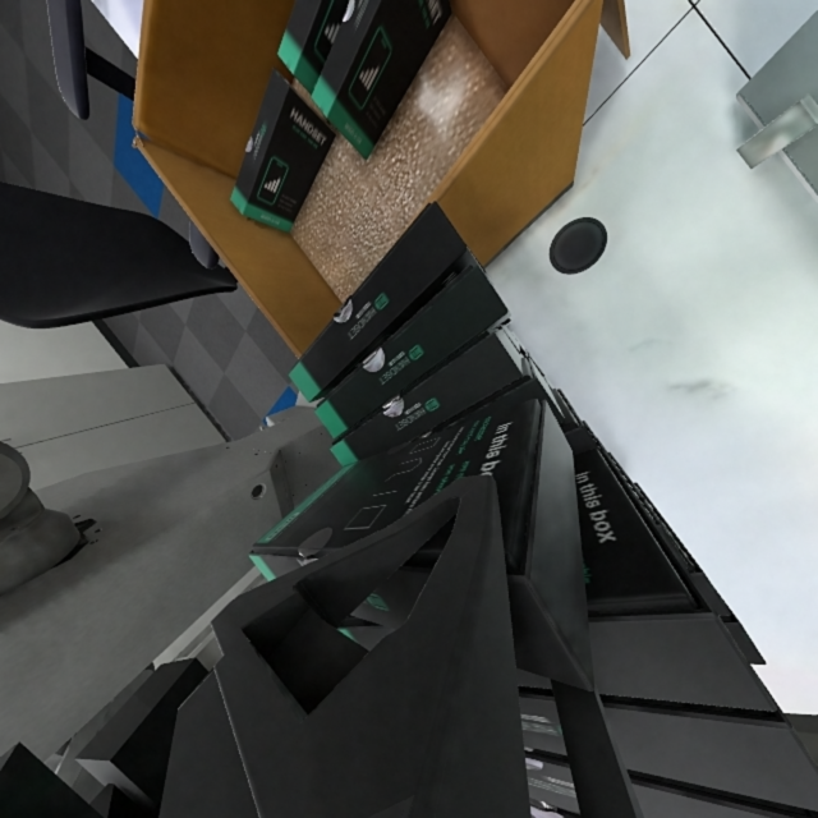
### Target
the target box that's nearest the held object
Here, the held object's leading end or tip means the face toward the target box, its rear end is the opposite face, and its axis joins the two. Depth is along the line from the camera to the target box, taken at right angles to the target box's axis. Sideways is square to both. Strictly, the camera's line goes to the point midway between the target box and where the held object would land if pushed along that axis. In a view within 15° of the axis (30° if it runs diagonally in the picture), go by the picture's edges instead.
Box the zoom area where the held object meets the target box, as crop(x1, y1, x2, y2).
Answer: crop(160, 250, 580, 670)
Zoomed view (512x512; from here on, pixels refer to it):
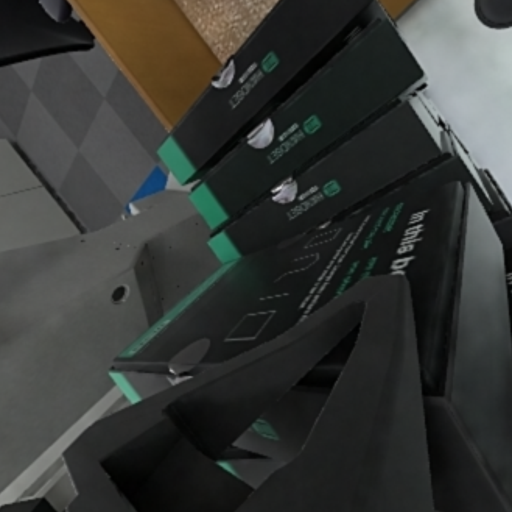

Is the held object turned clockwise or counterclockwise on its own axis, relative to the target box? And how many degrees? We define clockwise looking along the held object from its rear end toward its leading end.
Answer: 6° clockwise

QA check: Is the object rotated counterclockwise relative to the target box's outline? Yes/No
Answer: No

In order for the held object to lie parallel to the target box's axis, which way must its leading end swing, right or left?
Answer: Left

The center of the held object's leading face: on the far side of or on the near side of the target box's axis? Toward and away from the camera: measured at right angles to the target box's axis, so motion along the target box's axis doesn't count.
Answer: Near side

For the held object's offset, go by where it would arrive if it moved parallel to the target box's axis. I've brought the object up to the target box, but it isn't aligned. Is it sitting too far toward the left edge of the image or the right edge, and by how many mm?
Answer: The left edge, 6 mm

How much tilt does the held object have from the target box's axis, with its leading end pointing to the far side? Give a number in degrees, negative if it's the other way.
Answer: -9

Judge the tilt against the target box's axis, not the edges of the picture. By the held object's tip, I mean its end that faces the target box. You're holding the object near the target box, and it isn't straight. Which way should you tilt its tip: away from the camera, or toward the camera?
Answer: away

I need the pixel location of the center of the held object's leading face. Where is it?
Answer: x=324, y=255

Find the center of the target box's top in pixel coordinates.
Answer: x=336, y=250

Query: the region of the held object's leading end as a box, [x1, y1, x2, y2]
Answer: [230, 181, 494, 296]

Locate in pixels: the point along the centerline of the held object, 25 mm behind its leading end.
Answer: x=307, y=278

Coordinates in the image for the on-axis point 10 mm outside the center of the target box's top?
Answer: x=332, y=257

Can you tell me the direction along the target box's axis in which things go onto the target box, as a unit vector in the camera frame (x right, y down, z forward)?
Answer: [0.39, -0.31, 0.87]

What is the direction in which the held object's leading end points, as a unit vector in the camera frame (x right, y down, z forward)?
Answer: [0.47, -0.41, 0.78]

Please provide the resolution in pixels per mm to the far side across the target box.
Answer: 1.2

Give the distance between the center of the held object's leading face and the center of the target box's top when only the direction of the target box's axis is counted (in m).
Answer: 0.016

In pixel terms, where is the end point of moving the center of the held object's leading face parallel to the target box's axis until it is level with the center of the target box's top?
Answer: x=331, y=244
